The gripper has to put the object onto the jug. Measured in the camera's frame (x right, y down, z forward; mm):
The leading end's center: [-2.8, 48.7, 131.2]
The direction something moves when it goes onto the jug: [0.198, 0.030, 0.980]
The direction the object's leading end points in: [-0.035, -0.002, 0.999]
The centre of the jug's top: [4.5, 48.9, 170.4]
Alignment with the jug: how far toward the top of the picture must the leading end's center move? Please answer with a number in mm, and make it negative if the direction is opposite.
+1.0

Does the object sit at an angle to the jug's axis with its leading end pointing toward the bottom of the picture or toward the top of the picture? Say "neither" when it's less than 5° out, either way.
neither

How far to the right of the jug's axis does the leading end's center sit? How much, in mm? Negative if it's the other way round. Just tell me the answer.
+0.6

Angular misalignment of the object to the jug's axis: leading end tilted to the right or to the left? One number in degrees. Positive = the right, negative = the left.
-13
